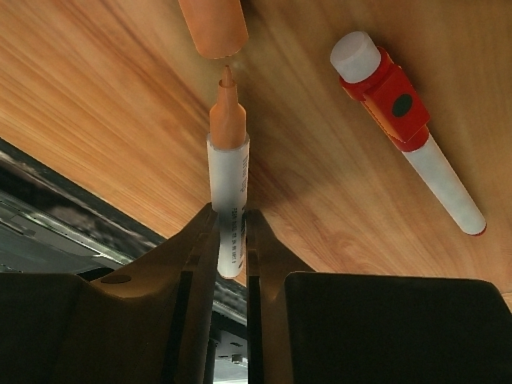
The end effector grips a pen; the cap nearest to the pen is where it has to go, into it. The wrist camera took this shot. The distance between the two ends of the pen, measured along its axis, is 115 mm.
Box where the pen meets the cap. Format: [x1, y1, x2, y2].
[150, 0, 310, 160]
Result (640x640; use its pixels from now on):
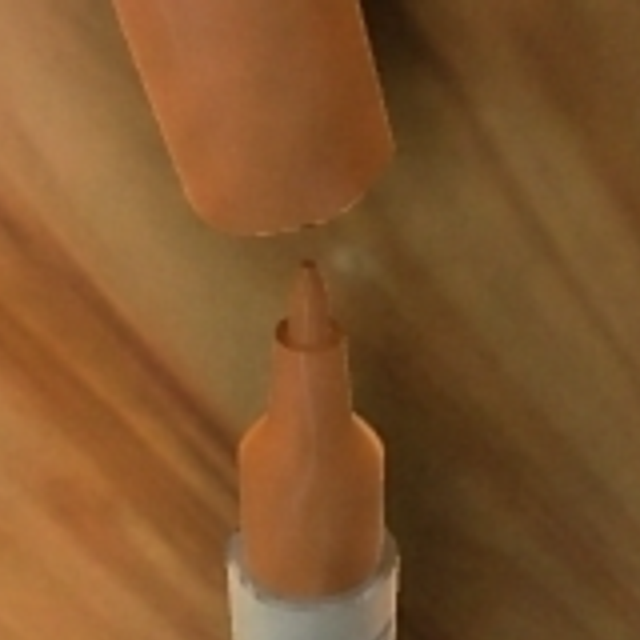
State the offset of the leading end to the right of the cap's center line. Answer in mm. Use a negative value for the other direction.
-0.6
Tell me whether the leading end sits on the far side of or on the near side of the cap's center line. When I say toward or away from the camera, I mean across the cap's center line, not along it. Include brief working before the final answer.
Leading end at (308,263), cap at (291,175)
Gap along the axis ≈ 4.7 mm
Pushed straight in, it lands at (286,196)
Its miss has a component of 18.9 px to the near side
Scale that way ≈ 9.22 px/mm
Offset = 18.9 / 9.22 = 2.0 mm
=> Near side
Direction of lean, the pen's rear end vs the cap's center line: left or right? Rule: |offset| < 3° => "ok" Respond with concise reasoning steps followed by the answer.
Leading end at (308,263)
30 mm back along its center line: (313,604)
If it were straight, that would be at (414,591)
The difference has a component of 99.9 px left
At about 12.89 px/mm, that's 99.9 / 12.89 = 7.8 mm
Its rear end leans asin(7.8 / 30) = 15° that way, so its leading end points right
=> Left
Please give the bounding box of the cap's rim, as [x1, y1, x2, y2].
[204, 121, 379, 232]
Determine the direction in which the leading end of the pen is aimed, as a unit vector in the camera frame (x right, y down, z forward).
[0.05, -0.60, -0.79]
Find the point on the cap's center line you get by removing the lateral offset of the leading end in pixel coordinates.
(312,242)
